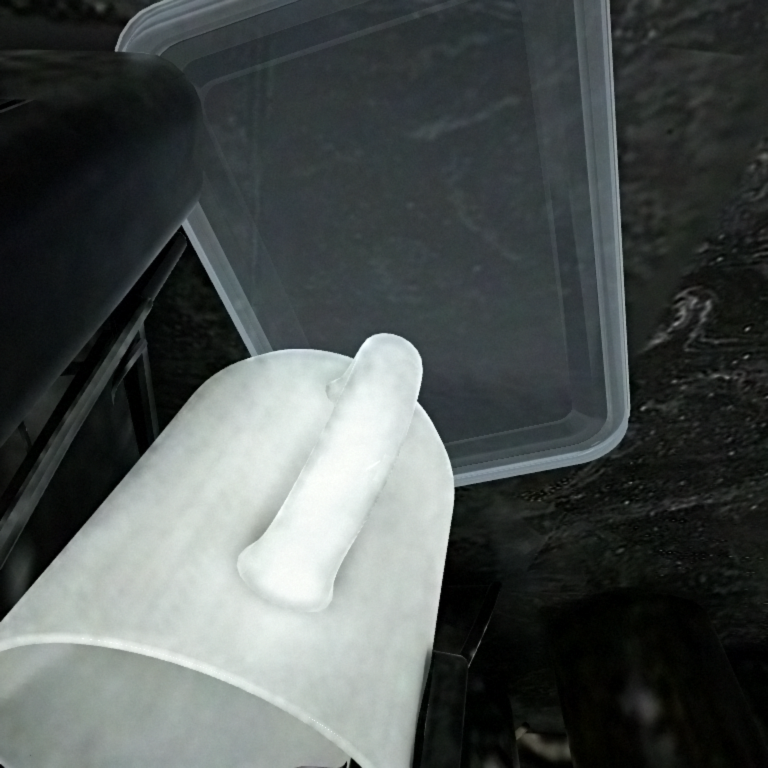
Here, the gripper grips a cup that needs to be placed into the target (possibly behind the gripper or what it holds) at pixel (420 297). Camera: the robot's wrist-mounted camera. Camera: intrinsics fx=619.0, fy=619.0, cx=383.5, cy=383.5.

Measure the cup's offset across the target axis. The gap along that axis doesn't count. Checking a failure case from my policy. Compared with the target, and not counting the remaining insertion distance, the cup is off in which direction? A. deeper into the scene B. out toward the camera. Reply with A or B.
A
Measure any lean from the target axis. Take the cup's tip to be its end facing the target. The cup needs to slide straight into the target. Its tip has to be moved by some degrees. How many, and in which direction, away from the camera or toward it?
5 degrees, toward the camera.
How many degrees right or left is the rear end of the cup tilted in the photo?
11° left.
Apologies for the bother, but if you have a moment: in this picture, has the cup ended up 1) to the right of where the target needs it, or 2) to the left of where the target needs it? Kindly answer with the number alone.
2
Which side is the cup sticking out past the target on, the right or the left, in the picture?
left
